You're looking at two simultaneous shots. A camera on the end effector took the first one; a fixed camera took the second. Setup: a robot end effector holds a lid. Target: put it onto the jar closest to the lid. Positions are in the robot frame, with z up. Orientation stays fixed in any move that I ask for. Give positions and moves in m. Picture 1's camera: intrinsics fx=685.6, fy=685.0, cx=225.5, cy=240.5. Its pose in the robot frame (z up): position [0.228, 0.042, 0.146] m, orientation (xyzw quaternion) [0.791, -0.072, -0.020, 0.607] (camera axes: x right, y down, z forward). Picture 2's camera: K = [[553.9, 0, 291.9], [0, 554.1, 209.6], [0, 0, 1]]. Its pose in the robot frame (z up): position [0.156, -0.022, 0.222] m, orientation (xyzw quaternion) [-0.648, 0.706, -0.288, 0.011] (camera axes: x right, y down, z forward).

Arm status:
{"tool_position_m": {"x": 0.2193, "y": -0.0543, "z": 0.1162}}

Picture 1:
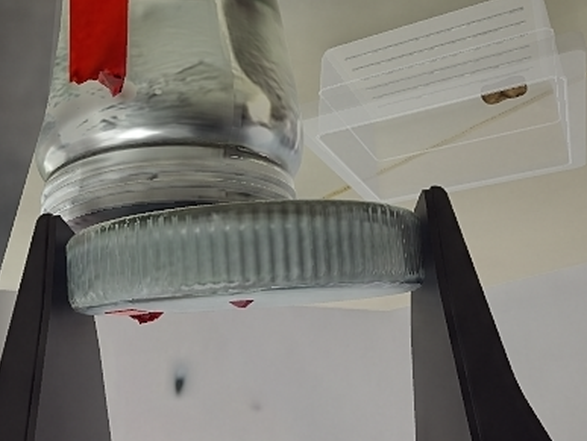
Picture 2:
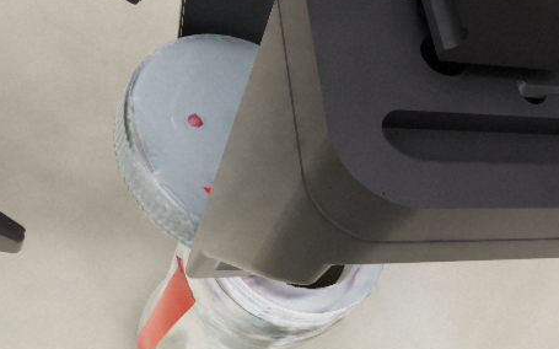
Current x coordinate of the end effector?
0.2193 m
